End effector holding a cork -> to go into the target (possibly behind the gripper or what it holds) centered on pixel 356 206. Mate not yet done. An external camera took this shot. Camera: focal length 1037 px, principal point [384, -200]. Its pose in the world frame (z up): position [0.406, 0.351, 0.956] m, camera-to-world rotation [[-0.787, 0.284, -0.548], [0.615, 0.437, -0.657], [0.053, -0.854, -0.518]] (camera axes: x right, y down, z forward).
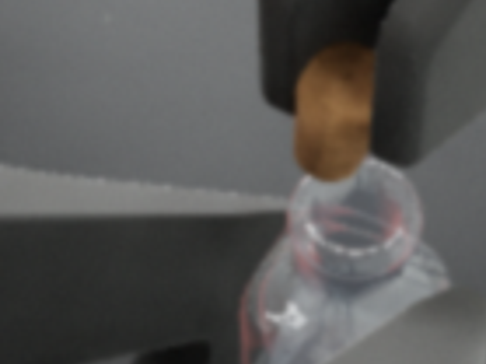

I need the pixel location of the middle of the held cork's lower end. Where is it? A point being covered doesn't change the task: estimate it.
[324, 157]
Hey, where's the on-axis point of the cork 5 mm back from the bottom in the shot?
[339, 118]
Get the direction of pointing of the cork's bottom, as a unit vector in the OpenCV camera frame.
[-0.26, 0.79, 0.56]
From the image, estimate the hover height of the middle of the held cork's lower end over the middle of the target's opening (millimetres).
1 mm
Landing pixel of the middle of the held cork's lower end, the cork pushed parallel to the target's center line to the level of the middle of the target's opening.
[324, 167]
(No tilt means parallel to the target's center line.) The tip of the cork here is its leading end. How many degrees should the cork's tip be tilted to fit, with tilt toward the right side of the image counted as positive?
12°
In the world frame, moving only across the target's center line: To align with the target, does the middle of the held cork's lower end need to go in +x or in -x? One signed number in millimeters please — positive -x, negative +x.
0
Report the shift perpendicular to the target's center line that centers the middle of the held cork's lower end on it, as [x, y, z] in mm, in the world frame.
[0.1, 4.4, 0.0]
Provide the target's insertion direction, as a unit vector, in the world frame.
[0.00, 0.00, -1.00]
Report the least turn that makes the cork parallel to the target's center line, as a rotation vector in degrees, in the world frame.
[10, 7, 0]
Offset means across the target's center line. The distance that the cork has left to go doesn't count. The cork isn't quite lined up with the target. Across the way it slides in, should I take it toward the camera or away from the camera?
toward
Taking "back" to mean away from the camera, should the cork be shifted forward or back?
forward
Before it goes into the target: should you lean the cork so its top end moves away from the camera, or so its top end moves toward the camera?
away
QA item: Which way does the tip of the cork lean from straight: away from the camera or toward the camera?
The tip leans 4° away from the camera.
